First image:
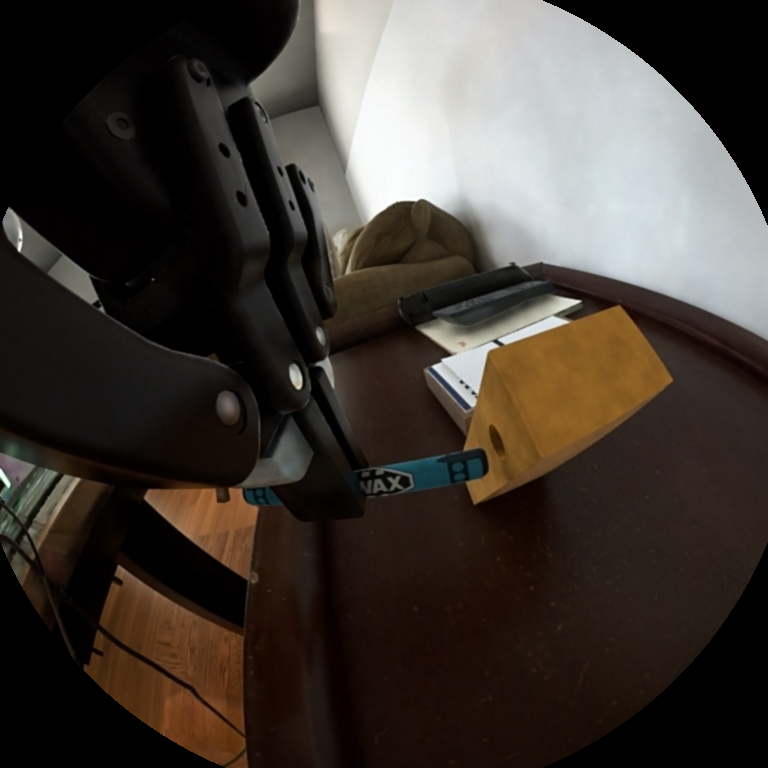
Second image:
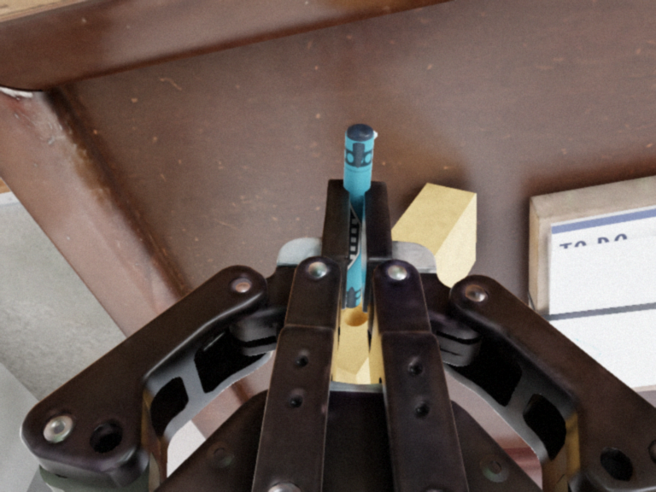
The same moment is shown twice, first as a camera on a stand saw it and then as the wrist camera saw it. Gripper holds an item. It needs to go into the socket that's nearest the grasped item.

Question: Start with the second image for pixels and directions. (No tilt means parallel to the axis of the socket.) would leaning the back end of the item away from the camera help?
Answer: yes
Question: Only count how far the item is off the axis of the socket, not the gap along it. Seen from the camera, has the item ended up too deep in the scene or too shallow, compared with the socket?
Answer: Too deep
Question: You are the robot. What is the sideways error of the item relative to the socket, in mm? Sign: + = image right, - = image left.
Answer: -1 mm
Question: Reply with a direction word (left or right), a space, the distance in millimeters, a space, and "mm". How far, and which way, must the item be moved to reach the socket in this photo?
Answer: right 1 mm
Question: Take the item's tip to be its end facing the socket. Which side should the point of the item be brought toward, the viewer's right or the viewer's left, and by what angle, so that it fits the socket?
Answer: The viewer's right, 10°
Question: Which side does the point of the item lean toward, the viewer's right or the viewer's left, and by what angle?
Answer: The viewer's left, 10°
